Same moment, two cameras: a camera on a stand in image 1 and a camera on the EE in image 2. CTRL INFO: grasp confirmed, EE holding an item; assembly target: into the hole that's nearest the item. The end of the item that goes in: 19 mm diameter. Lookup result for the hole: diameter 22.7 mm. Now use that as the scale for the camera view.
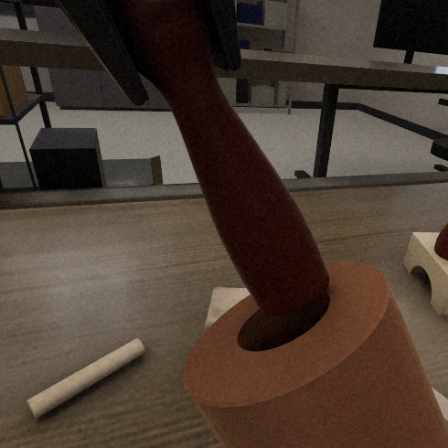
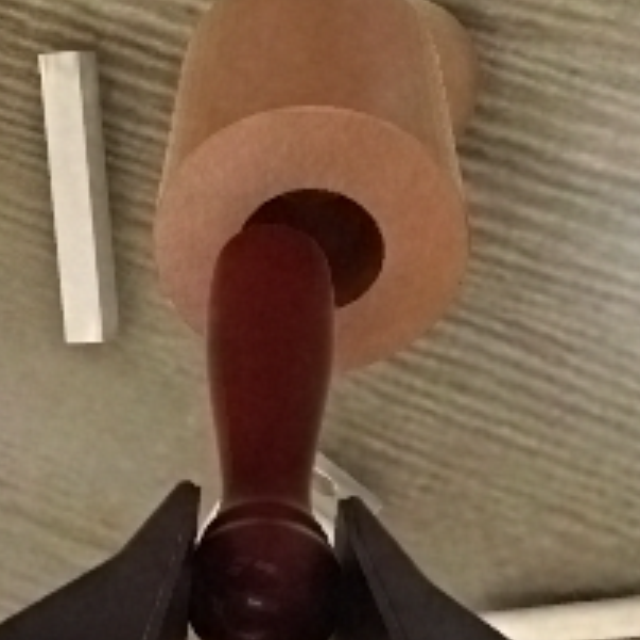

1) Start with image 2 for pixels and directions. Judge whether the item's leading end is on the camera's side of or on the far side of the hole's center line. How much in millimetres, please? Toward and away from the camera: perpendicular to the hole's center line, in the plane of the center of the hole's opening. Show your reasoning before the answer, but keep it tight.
Image 2: leading end at (271,270), hole at (310,253)
Image 1: leading end at (296,295), hole at (283,316)
Let g be the gap along the axis, d the offset away from image 2's camera, and s the offset to the right in image 2
s ≈ -5.9 mm
In image 2 it looks 2.6 mm out along the axis: 0.55 g + 0.83 d + 0.02 s = 2.6
In image 1 it looks 2.9 mm out along the axis: 0.9 g + 0.41 d - 0.11 s = 2.9
Solving: g = 1.4 mm, d = 2.3 mm
Answer: Far side, 2.3 mm
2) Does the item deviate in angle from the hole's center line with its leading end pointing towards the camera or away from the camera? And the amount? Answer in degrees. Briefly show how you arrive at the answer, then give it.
Leading end at (271,270)
50 mm back along its center line: (263,504)
If it were straight, that would be at (261,503)
The difference has a component of 1.8 px away from the camera
At about 5.8 px/mm, that's 1.8 / 5.8 = 0.3 mm
Its tail end leans asin(0.3 / 50) = 0° that way
Answer: 0°
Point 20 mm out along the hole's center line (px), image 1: (243,238)
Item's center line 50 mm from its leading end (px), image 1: (192,87)
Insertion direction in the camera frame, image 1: [0.41, 0.88, 0.25]
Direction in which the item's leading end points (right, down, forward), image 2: [0.03, -0.64, 0.77]
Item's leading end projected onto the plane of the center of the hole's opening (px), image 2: (272,265)
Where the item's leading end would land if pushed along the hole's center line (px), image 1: (299,300)
